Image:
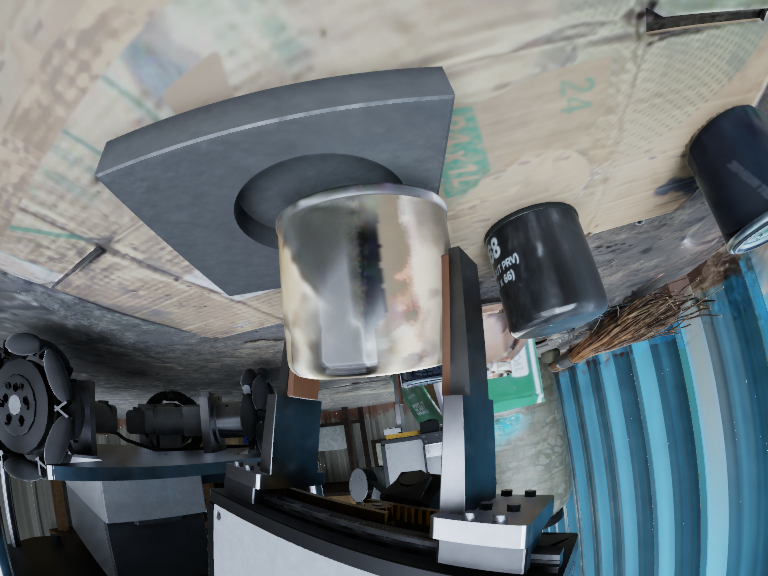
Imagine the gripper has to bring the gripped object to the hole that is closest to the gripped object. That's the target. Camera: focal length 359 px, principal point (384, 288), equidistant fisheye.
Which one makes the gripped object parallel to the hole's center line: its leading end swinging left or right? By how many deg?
1 degree left

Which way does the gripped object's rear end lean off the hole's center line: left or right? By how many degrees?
1 degree left

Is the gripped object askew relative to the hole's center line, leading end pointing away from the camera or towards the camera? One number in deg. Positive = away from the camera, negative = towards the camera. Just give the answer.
-12

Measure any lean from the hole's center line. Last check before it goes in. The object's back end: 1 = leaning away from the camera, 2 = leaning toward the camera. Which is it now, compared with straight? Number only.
1

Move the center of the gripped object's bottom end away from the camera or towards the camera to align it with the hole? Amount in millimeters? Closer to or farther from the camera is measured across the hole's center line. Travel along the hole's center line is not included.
4.2 mm away

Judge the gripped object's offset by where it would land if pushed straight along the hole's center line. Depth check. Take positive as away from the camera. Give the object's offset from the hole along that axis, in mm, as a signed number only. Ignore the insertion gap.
-4.2

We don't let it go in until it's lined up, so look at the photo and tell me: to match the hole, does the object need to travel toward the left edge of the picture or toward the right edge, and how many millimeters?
Toward the left edge, 16.0 mm

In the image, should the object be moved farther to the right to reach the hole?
No

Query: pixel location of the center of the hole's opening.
(321, 212)

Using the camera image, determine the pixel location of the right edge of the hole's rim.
(407, 203)

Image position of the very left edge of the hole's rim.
(237, 224)

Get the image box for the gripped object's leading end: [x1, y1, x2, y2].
[276, 178, 444, 241]

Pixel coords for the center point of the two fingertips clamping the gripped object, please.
(374, 280)

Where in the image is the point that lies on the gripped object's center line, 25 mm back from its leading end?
(367, 277)

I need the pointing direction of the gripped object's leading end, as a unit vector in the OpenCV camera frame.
[-0.11, -0.98, 0.15]

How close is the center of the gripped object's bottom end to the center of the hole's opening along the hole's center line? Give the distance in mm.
6.7 mm

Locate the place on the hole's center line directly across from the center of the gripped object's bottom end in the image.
(322, 226)

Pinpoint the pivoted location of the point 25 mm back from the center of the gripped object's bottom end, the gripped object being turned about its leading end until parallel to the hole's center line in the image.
(369, 273)

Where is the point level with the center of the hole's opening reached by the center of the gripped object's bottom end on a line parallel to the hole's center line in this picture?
(359, 202)
